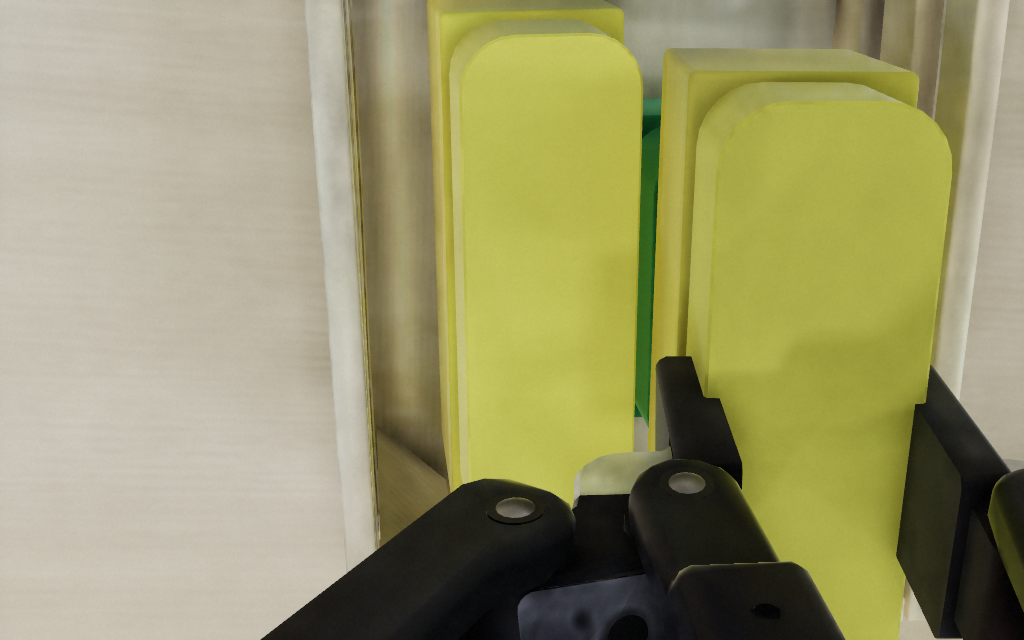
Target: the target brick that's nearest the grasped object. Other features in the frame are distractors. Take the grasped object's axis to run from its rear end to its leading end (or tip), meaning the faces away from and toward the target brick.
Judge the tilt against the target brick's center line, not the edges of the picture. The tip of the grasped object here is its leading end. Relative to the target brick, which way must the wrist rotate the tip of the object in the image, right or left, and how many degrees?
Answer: Left, 8 degrees

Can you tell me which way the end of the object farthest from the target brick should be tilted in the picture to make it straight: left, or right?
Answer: Right

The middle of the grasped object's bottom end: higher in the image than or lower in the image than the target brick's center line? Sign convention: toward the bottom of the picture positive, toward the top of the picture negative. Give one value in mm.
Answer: +0.2

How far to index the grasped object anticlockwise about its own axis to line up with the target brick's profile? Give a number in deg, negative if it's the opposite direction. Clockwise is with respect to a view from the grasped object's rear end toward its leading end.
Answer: +1

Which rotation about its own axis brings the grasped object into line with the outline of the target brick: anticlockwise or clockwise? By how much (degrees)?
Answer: anticlockwise, 1°

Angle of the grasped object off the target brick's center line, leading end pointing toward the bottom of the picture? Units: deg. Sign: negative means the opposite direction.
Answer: +2

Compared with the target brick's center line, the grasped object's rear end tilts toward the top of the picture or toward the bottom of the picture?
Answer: up
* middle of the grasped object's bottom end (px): [740, 321]
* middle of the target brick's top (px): [727, 306]
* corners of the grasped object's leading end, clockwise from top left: [663, 47], [853, 48], [808, 561], [643, 558]
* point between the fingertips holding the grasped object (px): [785, 418]
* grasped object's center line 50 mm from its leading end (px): [796, 431]
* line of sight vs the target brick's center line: 26°
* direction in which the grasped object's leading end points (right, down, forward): [0.03, -0.30, 0.95]
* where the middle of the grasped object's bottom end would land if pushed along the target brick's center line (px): [728, 307]
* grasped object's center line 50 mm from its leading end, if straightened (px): [848, 444]
